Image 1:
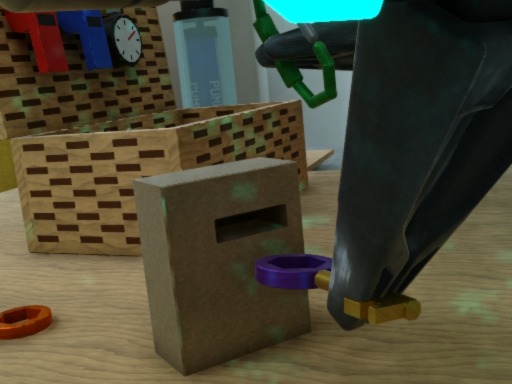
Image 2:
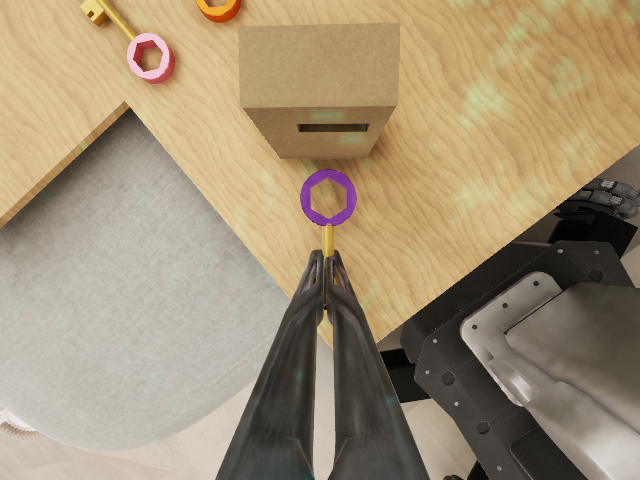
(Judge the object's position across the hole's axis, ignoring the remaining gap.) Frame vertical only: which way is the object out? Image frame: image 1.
Toward the bottom
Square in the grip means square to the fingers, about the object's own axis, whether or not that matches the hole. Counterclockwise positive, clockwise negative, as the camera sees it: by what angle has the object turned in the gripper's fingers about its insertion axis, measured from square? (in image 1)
-7°
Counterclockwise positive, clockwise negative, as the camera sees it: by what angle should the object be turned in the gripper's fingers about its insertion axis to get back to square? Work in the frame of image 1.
7°
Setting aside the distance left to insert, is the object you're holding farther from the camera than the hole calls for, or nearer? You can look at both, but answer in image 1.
Farther
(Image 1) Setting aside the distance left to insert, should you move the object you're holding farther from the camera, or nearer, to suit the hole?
Nearer
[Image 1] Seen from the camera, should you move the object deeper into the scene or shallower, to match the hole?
Shallower
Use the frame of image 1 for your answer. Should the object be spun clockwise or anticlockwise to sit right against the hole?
anticlockwise
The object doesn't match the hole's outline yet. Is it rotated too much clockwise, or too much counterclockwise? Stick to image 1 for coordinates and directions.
It's rotated too much clockwise.
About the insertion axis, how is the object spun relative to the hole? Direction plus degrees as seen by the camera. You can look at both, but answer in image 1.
CW 7°
